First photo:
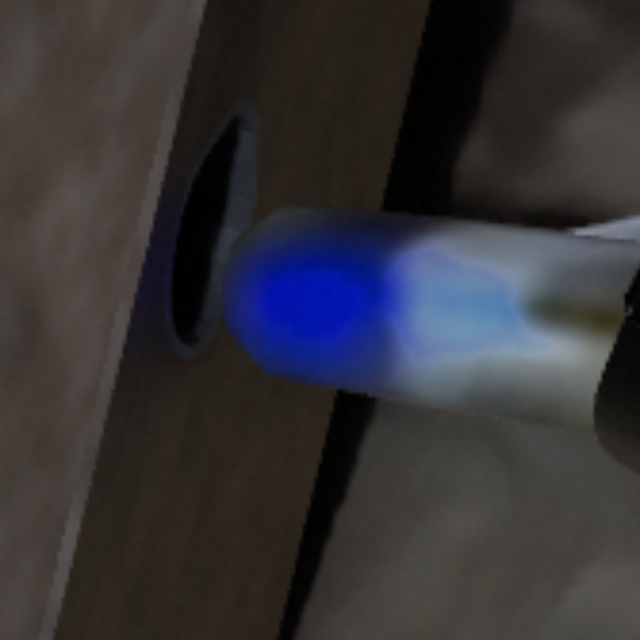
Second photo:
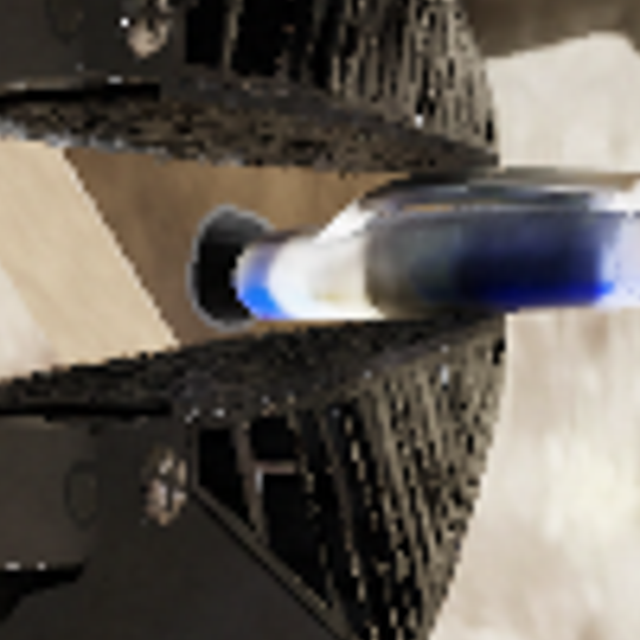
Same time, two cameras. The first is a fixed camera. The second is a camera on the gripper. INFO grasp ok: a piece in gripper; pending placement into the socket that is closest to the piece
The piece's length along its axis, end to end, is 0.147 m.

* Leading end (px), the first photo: (243, 284)
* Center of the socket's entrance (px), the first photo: (211, 239)
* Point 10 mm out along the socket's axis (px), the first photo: (417, 288)
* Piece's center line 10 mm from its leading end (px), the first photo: (446, 314)
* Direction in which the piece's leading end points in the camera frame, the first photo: [-0.90, -0.14, 0.40]
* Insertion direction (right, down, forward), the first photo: [-0.92, -0.23, 0.31]
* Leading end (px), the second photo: (263, 273)
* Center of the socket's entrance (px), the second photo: (236, 270)
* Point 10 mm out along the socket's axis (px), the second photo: (299, 268)
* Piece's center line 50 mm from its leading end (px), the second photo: (577, 256)
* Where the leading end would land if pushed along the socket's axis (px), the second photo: (254, 273)
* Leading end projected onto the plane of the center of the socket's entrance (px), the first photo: (212, 277)
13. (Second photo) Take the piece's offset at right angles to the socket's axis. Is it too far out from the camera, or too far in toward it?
Too far out from the camera, 2 mm.
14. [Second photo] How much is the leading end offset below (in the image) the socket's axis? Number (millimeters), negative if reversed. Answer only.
0
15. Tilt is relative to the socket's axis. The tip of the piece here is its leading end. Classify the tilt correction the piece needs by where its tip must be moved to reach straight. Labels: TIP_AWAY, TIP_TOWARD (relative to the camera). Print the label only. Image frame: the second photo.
TIP_TOWARD
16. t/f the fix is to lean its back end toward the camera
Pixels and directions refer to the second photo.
false
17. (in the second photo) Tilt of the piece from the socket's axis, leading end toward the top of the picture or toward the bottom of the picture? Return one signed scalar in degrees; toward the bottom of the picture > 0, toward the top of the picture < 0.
0
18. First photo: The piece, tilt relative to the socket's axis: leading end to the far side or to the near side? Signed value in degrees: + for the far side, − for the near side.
+6
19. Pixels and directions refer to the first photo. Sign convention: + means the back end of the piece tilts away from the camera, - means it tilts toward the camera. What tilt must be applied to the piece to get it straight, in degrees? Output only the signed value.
+6
